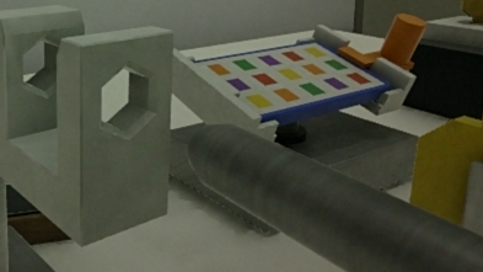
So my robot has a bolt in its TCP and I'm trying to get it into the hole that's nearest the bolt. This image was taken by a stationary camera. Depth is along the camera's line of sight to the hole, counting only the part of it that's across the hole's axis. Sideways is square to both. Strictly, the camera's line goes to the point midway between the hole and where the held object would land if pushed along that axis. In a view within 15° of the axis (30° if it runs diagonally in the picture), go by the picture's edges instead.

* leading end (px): (203, 146)
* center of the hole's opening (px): (129, 101)
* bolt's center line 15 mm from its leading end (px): (313, 204)
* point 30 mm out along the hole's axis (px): (307, 176)
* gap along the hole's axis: 18.4 mm
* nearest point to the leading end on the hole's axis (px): (222, 140)
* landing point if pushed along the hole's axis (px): (112, 105)
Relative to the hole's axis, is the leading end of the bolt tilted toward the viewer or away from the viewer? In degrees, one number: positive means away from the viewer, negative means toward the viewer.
1
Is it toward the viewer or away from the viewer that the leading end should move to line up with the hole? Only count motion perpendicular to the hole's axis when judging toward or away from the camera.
away
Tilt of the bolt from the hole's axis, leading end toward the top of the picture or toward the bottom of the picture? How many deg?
3 degrees up
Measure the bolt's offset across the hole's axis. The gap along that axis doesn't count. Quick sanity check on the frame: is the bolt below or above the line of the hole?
Below
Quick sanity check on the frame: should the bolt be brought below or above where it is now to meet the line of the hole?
Above
